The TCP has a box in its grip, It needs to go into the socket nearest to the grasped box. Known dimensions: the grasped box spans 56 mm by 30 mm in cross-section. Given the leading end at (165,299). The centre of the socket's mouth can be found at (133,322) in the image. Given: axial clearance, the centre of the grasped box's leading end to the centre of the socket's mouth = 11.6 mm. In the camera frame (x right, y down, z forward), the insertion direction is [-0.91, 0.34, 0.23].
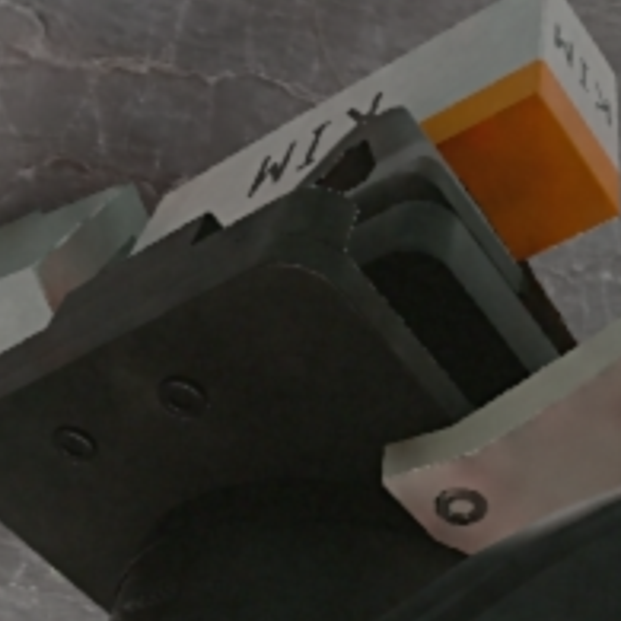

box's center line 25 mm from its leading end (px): (236,262)
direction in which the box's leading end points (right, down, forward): [-0.73, 0.39, 0.56]
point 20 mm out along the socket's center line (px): (202,297)
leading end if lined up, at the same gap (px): (172,308)
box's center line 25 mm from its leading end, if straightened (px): (254,266)
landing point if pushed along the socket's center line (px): (125,313)
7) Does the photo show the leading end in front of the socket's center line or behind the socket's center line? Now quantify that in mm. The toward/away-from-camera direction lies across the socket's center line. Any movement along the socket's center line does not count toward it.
Unclear from this view: probably between 5.0 mm in front and 5.0 mm behind. I'd look again from closer, or from another side.
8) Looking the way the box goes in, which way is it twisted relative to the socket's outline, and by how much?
Counterclockwise, 15°
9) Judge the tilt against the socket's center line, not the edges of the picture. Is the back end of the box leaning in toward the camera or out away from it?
toward
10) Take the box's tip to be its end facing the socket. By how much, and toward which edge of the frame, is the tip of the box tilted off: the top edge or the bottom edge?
5° toward the bottom edge
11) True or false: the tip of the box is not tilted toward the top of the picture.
True
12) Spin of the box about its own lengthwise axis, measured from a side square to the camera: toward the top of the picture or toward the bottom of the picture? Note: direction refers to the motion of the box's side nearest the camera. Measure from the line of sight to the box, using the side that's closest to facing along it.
down
